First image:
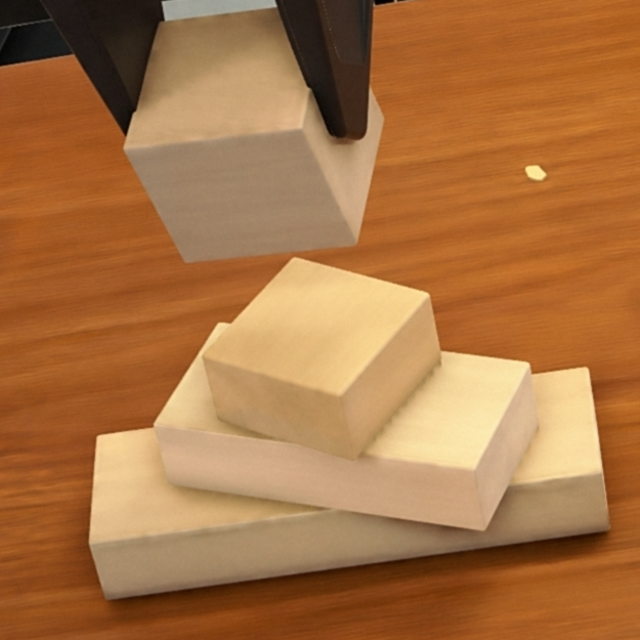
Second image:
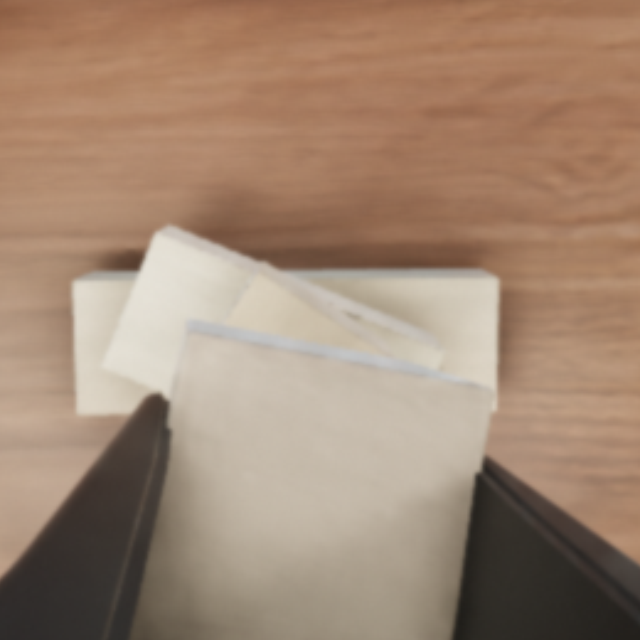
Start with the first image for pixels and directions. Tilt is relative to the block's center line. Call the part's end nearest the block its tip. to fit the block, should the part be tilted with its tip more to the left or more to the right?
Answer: left
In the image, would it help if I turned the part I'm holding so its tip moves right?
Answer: No
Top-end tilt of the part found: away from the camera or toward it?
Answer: The top end is tilted 7° toward the camera.
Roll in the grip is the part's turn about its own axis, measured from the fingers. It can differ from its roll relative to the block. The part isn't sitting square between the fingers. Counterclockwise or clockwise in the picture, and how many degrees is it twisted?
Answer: Clockwise, 2°
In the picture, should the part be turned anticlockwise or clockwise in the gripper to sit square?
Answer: anticlockwise
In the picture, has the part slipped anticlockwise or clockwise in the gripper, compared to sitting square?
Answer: clockwise
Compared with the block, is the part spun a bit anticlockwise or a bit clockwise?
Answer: anticlockwise
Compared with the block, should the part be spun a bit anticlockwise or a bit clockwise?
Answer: clockwise
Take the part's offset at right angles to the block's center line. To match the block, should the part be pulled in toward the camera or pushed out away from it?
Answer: Pushed out
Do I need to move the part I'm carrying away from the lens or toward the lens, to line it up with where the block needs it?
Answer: I need to move it away from the lens.
